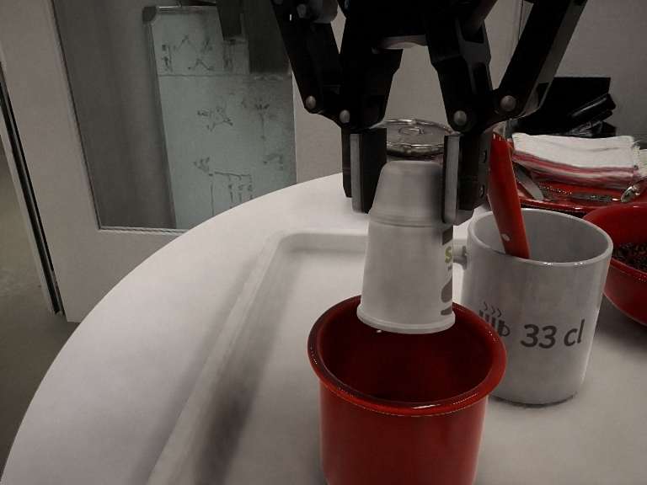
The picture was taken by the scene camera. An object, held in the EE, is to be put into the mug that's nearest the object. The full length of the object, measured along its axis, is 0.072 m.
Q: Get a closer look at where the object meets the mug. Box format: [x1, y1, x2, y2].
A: [230, 70, 600, 440]
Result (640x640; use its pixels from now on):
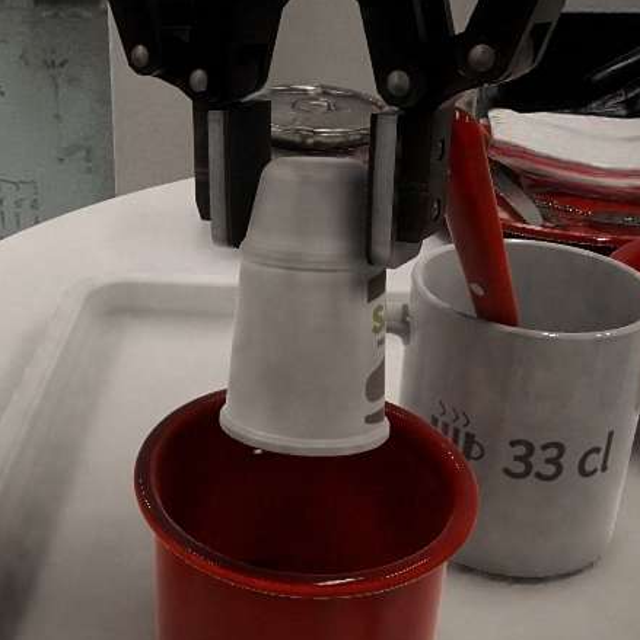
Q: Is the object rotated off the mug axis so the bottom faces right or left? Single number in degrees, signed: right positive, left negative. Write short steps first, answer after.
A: Bottom at [303, 426]
50 mm back along its center line: [313, 244]
If it were straight, that would be at [312, 257]
The difference has a component of 0.4 px right
At about 3.96 px/mm, that's 0.4 / 3.96 = 0.1 mm
Its back end leans asin(0.1 / 50) = 0° that way
=> 0
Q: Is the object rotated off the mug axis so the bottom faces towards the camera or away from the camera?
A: Towards
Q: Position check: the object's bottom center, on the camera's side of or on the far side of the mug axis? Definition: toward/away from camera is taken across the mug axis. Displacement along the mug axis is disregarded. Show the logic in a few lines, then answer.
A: Bottom at [303, 426], mug at [303, 469]
Gap along the axis ≈ 10.3 mm
Pushed straight in, it lands at [301, 457]
Its miss has a component of 11.4 px away from the camera
Scale that way ≈ 2.12 px/mm
Offset = 11.4 / 2.12 = 5.4 mm
=> Far side
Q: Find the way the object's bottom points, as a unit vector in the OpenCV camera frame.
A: [-0.02, 0.98, 0.21]
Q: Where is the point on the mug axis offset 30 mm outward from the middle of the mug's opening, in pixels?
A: [309, 373]
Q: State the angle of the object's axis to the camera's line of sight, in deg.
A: 71
